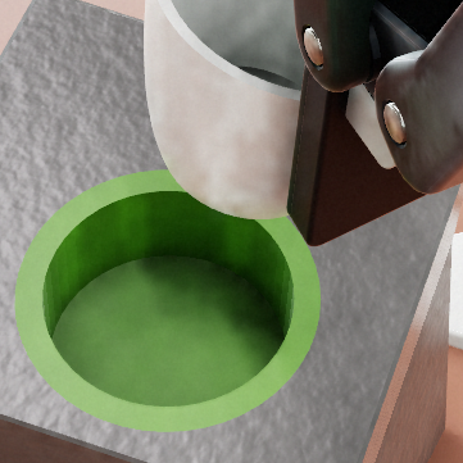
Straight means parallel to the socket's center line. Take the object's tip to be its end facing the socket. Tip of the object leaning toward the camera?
Yes
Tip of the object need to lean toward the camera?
No
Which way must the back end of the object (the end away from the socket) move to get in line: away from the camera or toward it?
Toward it
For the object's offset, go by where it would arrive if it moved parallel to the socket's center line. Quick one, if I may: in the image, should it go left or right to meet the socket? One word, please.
left
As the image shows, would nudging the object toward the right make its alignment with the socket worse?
Yes
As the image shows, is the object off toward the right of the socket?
Yes
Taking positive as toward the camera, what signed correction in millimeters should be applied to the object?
+4.6 mm
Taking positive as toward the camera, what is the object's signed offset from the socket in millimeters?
-4.6 mm
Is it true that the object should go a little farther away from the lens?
No
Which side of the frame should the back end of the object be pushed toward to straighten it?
Left
